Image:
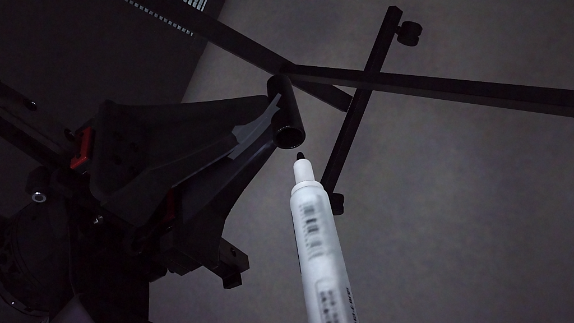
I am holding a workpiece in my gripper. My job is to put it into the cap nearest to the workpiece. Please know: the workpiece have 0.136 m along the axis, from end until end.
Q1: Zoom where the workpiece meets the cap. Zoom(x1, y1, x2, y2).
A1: zoom(240, 100, 340, 200)
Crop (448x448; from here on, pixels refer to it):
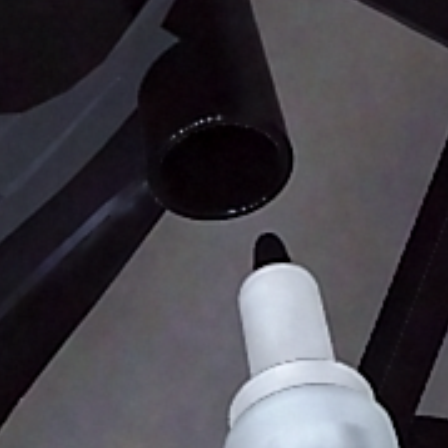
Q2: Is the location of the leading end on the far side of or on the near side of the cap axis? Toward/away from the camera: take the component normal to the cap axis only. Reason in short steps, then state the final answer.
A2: Leading end at (266, 236), cap at (220, 171)
Gap along the axis ≈ 7.2 mm
Pushed straight in, it lands at (254, 182)
Its miss has a component of 18.3 px to the far side
Scale that way ≈ 7.21 px/mm
Offset = 18.3 / 7.21 = 2.5 mm
Answer: far side
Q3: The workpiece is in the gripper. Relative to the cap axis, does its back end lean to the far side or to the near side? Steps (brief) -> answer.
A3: If it were straight, the workpiece would be seen about 48° from end-on
It's seen about 43° from end-on
Its back end leans 48 - 43 = 5° to the near side, so its leading end points to the far side
Answer: near side
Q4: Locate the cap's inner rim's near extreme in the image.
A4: (211, 128)
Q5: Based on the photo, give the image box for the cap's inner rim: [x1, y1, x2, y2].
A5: [160, 126, 281, 214]
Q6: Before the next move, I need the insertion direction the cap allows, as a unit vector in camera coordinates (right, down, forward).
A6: [-0.14, -0.74, 0.66]
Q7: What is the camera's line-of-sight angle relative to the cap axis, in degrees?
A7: 46
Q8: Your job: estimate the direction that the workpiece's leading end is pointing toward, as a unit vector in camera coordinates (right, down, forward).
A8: [-0.12, -0.68, 0.73]
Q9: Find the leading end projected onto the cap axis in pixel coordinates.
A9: (232, 225)
